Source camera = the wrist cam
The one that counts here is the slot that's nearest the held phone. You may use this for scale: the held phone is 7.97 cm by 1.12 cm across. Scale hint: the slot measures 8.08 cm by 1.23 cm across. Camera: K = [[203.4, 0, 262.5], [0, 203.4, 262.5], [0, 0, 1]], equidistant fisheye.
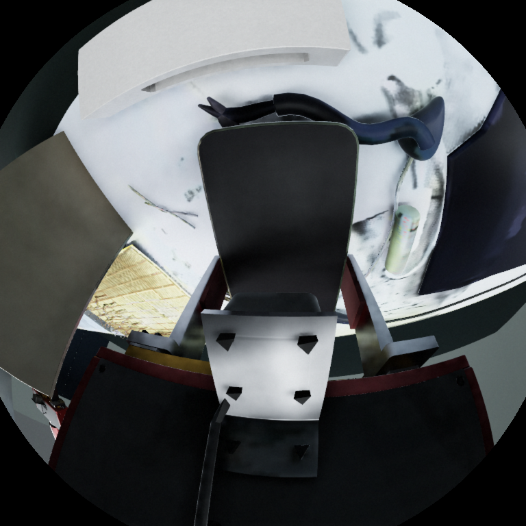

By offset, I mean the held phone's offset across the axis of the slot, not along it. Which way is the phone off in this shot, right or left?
It's off to the right.
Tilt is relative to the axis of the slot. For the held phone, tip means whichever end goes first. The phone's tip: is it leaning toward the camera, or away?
toward
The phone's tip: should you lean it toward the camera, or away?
away
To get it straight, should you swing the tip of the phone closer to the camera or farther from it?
farther
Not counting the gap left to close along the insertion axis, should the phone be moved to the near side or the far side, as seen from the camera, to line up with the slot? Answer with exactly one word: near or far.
near
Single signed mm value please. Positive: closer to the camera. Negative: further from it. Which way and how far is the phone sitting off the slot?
-3.6
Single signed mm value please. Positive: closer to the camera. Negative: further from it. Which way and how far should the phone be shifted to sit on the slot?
3.6
